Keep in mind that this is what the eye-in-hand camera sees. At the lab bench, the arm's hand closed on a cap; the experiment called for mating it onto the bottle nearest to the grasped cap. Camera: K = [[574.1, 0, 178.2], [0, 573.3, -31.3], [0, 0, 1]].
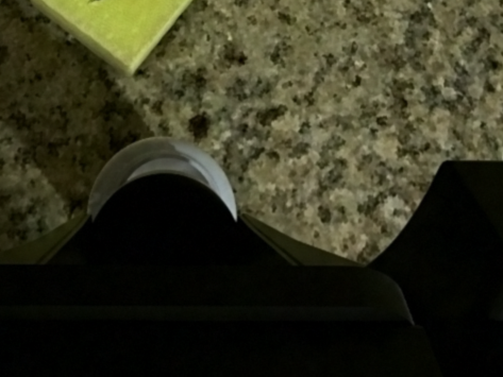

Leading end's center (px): [164, 246]
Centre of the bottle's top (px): [167, 209]
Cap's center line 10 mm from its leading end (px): [164, 254]
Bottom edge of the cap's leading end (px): [163, 327]
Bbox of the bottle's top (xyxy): [113, 154, 219, 269]
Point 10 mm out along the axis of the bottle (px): [169, 206]
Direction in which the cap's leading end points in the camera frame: [-0.02, 0.24, 0.97]
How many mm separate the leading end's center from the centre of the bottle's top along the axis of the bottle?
Can't tell exactly when looking along the axis: probably 6 to 25 mm. A side view would settle it.
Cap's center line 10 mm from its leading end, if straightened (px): [166, 245]
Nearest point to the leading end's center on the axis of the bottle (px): [169, 207]
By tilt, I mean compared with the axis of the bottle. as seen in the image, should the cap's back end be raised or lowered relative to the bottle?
it should be raised.
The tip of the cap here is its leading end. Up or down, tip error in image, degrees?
Up 12°
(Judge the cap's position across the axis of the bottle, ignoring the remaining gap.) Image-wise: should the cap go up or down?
Up
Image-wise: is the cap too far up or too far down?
Too far down
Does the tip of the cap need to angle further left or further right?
Further left
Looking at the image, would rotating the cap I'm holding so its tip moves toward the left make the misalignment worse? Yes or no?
No
